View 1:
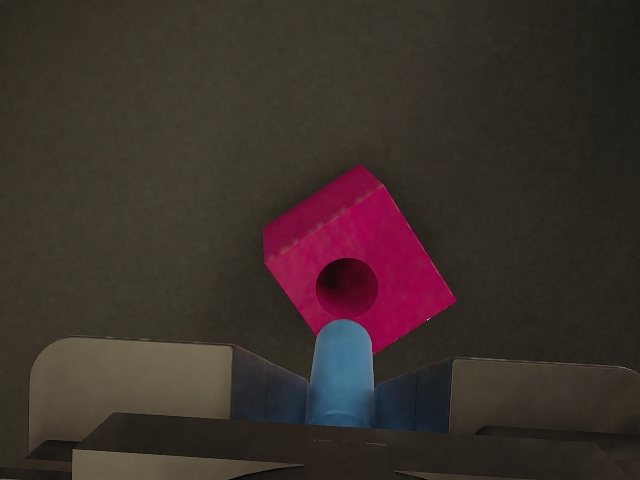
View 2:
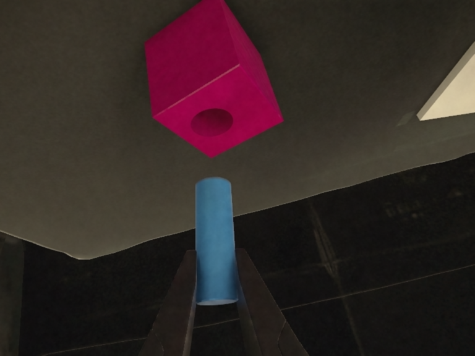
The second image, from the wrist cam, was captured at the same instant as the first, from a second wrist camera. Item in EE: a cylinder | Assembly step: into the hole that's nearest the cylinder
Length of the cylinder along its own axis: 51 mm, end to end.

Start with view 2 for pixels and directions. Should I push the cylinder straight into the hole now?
No. Tilt the cylinder's rear end 8° to the right, pivoting on its leading end. Shift the cylinder 5.3 mm to the right and 6.7 mm nearer to the camera. Then push it straight in.
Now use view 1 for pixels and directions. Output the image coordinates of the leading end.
(343, 344)
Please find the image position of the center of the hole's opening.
(347, 288)
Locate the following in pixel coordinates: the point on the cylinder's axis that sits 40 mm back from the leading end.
(341, 418)
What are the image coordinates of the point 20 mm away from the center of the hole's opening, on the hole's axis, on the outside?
(355, 309)
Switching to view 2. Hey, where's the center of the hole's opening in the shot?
(212, 123)
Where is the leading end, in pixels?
(213, 184)
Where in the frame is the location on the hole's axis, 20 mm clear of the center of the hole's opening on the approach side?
(219, 157)
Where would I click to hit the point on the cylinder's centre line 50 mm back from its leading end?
(217, 300)
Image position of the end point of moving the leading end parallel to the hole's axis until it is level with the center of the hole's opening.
(203, 133)
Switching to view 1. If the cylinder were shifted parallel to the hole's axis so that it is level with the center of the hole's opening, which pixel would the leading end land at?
(333, 309)
